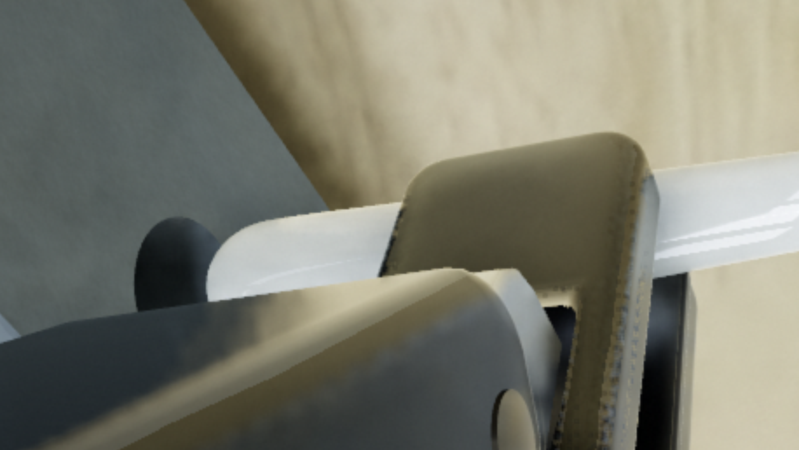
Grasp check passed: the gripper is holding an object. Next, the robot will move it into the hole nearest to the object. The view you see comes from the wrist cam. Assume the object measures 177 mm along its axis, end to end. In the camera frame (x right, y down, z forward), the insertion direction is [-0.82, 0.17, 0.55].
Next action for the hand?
Tilt the object's back end 6.9° towards the camera, pivoting on its leading end. Move the object 6 mm away from the camera. Then slide it straight in.
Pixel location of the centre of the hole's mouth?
(189, 296)
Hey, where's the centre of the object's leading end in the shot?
(215, 294)
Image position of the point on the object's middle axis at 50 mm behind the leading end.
(692, 220)
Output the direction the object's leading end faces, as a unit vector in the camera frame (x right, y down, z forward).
[-0.88, 0.17, 0.45]
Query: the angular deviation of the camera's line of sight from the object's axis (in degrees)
58.3°
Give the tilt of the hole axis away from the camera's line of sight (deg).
50.2°
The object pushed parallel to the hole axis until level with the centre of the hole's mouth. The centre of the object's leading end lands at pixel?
(153, 304)
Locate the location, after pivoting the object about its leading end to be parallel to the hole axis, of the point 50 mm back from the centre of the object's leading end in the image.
(674, 219)
